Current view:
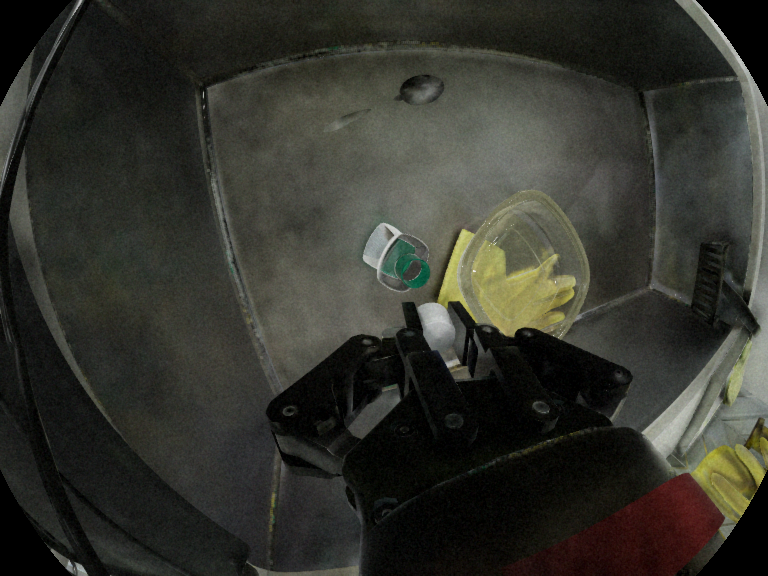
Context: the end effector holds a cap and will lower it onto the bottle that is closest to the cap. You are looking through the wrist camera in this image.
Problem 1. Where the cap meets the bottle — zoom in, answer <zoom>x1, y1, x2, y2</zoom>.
<zoom>380, 250, 520, 390</zoom>
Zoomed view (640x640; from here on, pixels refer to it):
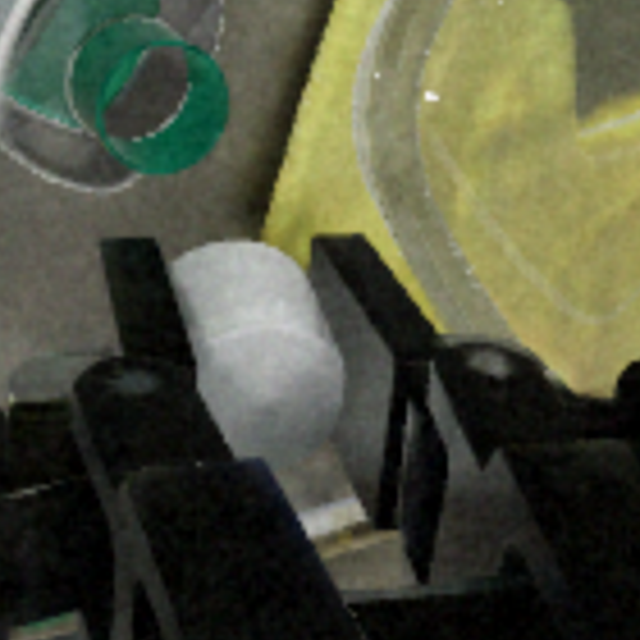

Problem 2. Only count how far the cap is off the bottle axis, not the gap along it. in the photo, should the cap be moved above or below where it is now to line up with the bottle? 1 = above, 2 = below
1

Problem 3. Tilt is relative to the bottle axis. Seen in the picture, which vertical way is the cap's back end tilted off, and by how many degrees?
Down, 11°

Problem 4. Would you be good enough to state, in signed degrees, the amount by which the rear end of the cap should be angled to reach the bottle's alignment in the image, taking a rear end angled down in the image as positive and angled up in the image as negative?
-11°

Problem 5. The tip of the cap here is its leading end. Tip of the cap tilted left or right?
Right

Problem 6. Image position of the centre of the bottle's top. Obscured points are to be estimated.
(164, 108)

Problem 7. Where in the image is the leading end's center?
(226, 317)

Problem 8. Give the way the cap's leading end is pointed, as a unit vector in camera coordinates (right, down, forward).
[-0.06, -0.47, 0.88]

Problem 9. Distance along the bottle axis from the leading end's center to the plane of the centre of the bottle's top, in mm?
31.5 mm

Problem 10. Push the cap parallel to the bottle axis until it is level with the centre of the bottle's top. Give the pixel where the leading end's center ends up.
(155, 235)
